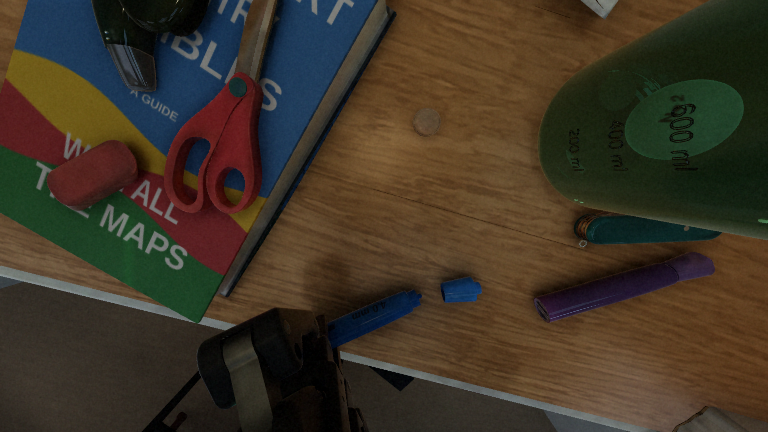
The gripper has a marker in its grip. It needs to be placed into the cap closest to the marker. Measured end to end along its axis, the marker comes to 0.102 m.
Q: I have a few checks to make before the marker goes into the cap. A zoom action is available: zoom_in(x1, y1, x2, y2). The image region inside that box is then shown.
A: zoom_in(340, 250, 450, 360)
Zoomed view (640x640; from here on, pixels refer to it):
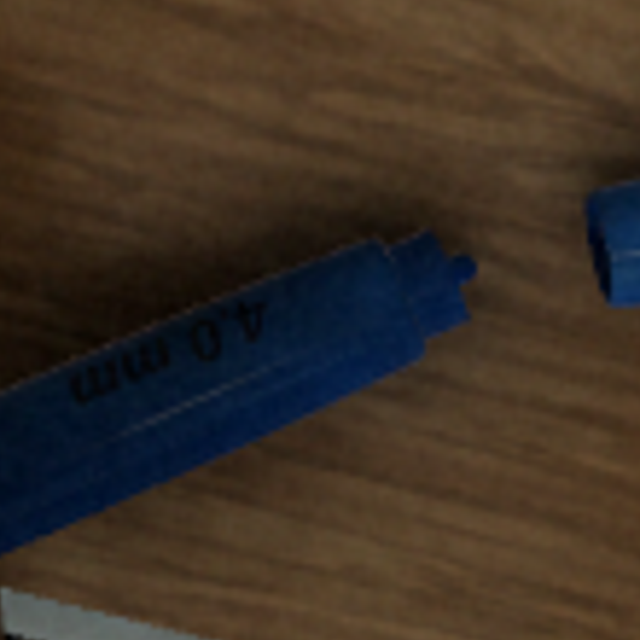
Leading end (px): [475, 261]
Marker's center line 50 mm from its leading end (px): [117, 420]

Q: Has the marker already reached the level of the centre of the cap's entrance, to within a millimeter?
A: No
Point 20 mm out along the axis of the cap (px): [442, 269]
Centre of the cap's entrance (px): [597, 248]
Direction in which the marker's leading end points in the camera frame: [0.92, -0.38, 0.07]
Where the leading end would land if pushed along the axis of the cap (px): [594, 245]

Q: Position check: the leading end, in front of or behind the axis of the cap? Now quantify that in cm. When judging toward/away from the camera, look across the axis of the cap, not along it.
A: Hard to tell from this view: somewhere between 1.00 cm in front and 1.00 cm behind. A closer look or another angle would help.
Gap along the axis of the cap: 1.54 cm

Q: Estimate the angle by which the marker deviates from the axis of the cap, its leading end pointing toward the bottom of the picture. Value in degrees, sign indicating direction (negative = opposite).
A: -15

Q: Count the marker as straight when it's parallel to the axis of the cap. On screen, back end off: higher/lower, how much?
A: Lower, 15°
